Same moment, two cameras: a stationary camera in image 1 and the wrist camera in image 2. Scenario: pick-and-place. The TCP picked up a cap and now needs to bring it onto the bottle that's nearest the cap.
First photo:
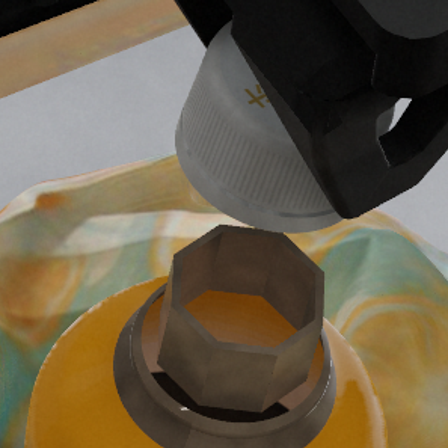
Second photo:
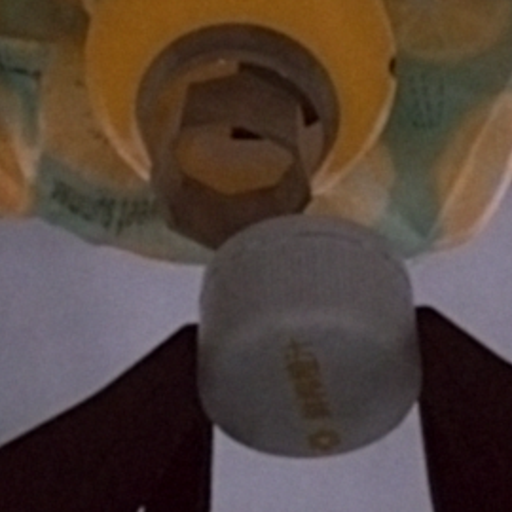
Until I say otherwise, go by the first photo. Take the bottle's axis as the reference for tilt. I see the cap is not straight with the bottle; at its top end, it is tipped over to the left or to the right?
It is tipped to the right.
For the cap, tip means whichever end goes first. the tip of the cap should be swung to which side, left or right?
right
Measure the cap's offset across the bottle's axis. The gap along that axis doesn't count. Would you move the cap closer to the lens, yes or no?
Yes
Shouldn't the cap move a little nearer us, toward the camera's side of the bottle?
Yes
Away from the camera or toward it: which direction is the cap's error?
Away from the camera.
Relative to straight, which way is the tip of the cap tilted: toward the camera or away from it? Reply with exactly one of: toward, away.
toward
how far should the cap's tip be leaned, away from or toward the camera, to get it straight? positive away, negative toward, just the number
+6°
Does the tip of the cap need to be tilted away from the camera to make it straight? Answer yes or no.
yes
